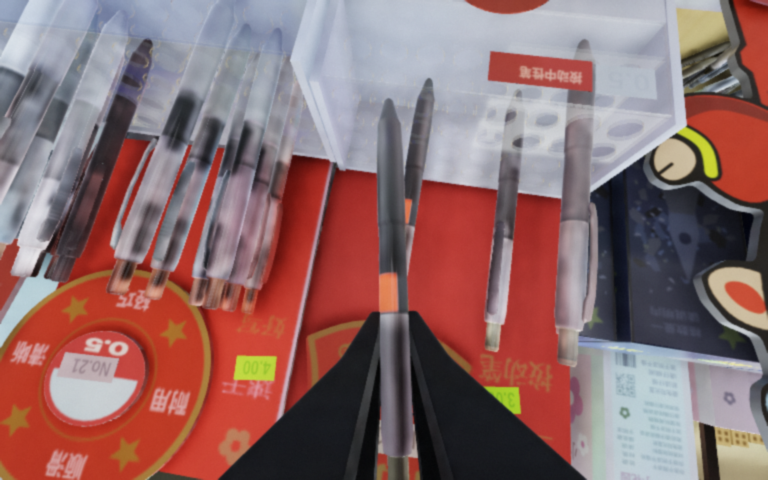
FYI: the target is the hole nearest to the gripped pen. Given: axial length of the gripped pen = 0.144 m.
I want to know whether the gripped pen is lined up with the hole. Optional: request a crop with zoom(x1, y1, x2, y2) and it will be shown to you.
zoom(350, 50, 450, 150)
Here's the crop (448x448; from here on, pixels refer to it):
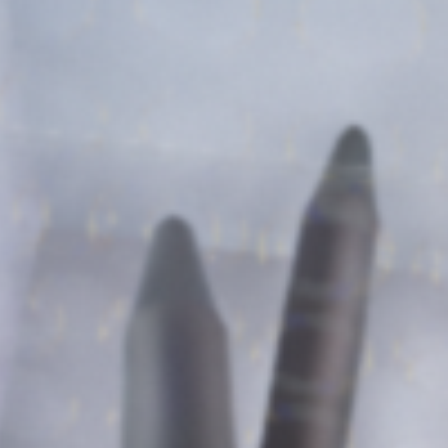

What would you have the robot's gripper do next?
Swing the gripped pen's tail end 10° left and 3° away from the camera, pivoting on its leading end. Shift the gripped pen 5.7 mm away from the camera. Then push it straight in.
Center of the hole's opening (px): (152, 237)
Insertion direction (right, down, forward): [0.16, -0.95, 0.28]
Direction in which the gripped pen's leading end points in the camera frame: [-0.02, -0.95, 0.31]
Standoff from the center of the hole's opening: 2.5 mm
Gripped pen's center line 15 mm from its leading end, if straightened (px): (147, 357)
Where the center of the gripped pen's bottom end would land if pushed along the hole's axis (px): (176, 202)
